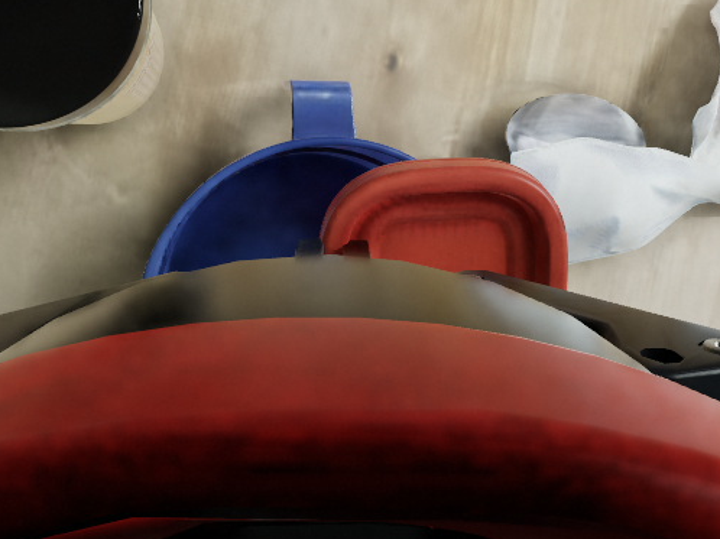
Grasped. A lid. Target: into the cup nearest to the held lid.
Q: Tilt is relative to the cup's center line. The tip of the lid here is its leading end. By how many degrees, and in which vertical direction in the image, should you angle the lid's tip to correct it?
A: 8° down
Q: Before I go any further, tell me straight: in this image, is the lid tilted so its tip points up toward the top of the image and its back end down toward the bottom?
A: Yes
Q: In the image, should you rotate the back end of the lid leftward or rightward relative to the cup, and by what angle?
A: Rightward, 11°
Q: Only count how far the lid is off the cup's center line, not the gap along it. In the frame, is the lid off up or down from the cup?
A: up
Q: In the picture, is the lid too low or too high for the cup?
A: It's too high in the picture.
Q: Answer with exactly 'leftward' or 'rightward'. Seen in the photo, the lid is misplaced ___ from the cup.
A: rightward
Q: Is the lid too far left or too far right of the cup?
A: right
